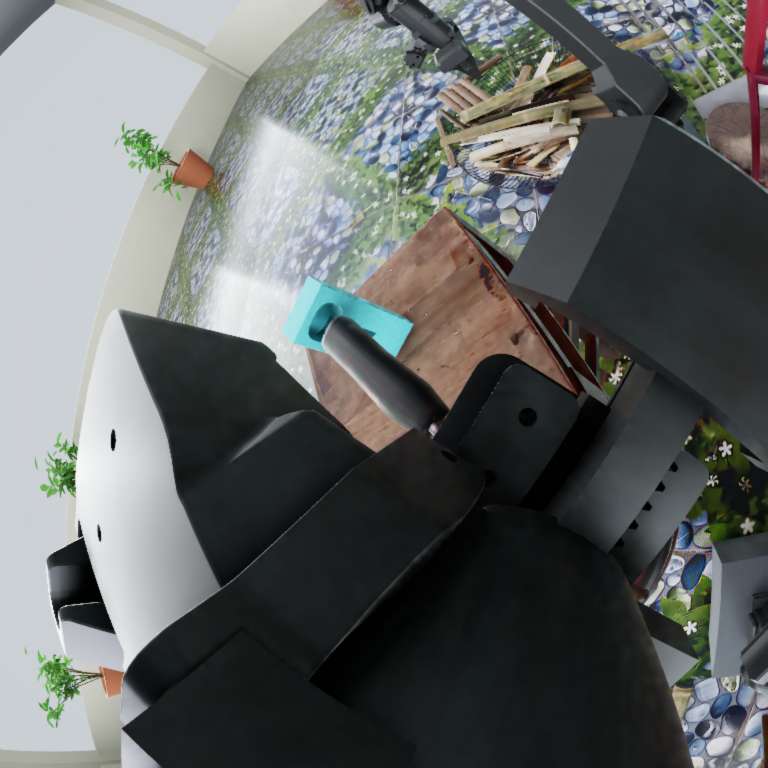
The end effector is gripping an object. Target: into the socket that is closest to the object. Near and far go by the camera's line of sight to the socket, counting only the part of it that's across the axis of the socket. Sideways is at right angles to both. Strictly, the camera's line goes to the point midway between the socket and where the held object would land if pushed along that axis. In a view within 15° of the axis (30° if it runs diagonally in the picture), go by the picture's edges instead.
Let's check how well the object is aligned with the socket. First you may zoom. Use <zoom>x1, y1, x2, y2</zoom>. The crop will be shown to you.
<zoom>240, 230, 430, 420</zoom>
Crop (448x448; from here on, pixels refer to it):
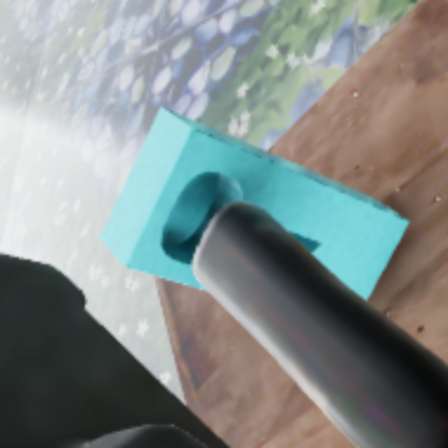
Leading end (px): (230, 244)
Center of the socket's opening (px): (202, 219)
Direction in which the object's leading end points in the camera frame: [-0.46, -0.45, 0.77]
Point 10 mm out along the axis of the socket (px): (217, 231)
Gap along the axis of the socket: 14 mm
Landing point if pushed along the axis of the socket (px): (209, 226)
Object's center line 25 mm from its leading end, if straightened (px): (271, 279)
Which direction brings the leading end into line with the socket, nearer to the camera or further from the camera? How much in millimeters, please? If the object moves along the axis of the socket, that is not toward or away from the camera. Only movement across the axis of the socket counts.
Nearer, 4 mm
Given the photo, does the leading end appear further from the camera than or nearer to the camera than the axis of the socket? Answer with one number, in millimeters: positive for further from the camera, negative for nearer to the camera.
4
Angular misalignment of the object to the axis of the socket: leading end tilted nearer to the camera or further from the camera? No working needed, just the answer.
Further
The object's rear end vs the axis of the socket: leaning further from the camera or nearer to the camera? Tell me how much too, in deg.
Nearer, 8 degrees
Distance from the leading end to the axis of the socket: 4 mm
